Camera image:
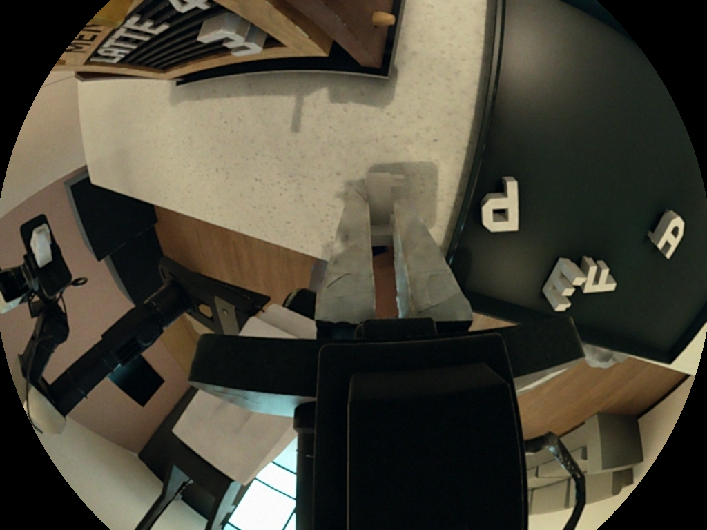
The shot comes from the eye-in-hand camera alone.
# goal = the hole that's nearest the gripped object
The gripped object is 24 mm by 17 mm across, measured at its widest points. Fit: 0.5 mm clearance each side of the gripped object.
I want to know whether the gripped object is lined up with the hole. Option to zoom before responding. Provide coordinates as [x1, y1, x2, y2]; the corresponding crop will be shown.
[340, 150, 470, 280]
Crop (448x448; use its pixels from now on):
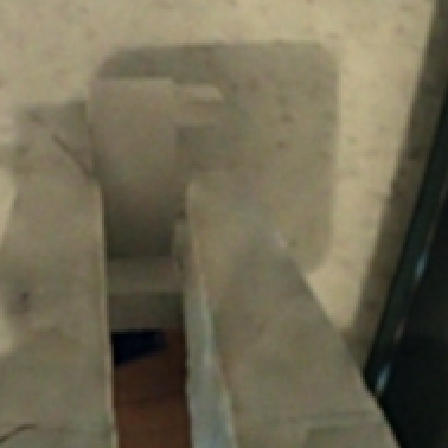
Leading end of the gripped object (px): (153, 285)
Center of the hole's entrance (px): (95, 329)
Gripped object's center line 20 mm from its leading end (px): (154, 155)
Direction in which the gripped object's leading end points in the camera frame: [0.05, 0.80, 0.60]
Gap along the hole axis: 7.1 mm
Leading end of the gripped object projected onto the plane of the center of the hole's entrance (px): (161, 328)
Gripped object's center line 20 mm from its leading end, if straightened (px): (126, 152)

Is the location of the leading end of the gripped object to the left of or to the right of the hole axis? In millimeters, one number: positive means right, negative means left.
+9.8

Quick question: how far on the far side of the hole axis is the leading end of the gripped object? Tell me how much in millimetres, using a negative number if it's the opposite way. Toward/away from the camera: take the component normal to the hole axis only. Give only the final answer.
-4.4

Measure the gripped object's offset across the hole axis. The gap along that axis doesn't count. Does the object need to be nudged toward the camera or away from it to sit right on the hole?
Away from it

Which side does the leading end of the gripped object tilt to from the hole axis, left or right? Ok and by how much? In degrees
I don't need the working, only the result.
10° left

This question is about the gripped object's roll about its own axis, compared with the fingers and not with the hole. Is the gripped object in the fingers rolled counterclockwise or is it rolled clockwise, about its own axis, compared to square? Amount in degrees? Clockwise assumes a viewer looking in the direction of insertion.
1° counterclockwise

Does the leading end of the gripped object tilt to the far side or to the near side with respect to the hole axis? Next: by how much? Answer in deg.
7° to the far side

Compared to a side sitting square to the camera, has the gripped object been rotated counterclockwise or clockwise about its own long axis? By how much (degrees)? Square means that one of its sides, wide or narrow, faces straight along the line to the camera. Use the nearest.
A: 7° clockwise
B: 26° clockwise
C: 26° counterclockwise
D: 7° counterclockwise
D
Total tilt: 13°
